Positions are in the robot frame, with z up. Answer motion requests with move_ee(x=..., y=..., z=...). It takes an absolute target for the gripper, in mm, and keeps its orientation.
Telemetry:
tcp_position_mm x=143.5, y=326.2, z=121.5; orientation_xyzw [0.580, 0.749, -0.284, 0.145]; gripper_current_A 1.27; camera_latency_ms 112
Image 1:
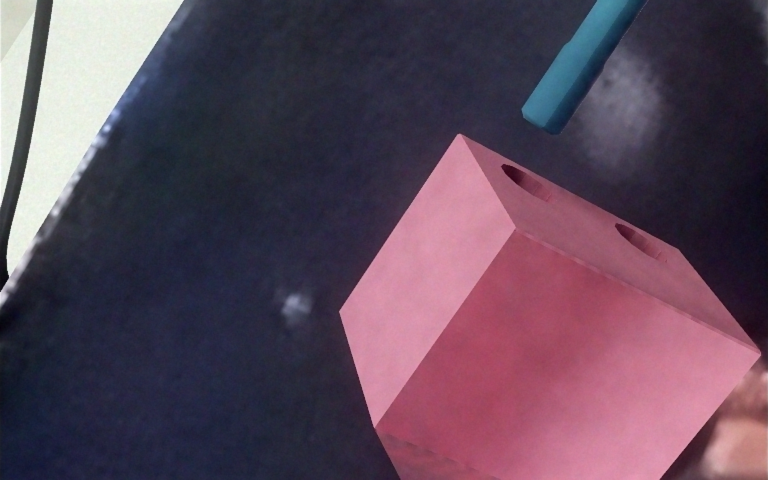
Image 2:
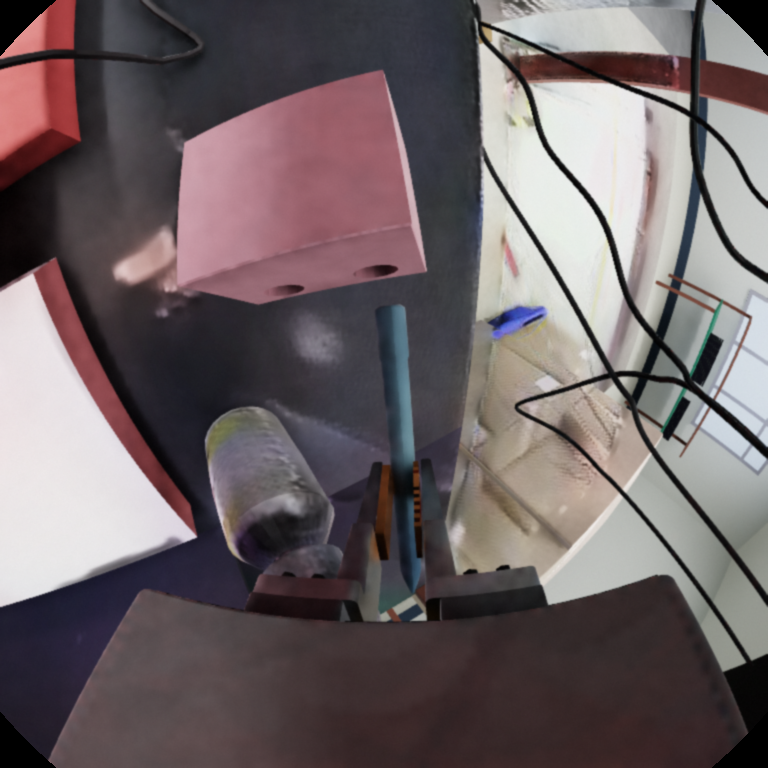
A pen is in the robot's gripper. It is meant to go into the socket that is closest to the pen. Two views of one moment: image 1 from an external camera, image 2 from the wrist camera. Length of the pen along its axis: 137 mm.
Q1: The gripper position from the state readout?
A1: x=143.5, y=326.2, z=121.5
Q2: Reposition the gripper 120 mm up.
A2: move_ee(x=143.5, y=326.2, z=241.5)
